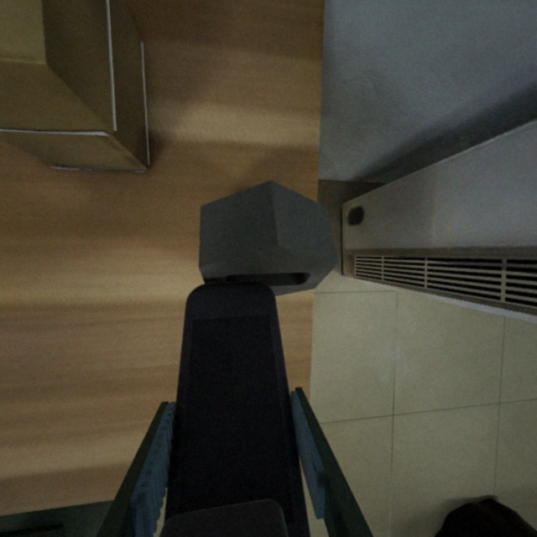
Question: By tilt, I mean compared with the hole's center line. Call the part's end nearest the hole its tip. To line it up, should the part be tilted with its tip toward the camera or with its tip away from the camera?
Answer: Tilt it 13.4° with its tip toward the camera.
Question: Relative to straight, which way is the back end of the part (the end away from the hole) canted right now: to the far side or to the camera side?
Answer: Camera side
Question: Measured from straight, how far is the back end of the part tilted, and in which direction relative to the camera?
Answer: 13.4°, toward the camera
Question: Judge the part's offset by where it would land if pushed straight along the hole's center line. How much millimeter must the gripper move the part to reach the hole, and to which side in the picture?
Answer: 27 mm to the right
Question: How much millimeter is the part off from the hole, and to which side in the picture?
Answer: 27 mm to the left
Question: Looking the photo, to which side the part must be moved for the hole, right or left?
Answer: Right
